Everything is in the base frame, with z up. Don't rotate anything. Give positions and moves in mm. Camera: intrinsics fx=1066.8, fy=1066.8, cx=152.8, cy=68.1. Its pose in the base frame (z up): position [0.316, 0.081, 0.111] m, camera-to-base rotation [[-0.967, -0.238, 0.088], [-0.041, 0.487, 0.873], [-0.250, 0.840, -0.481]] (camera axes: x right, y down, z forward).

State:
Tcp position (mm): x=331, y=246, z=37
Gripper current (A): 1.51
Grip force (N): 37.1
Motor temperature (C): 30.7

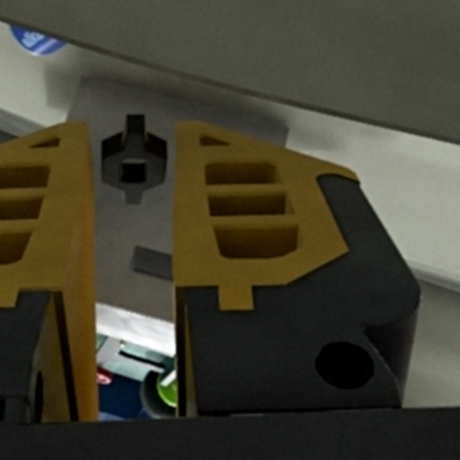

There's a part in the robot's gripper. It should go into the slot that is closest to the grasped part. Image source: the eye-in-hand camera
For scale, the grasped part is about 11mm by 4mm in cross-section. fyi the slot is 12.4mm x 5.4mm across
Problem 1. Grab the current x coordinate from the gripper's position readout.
331

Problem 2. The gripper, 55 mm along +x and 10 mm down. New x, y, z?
x=386, y=246, z=27

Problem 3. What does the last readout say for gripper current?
1.51 A
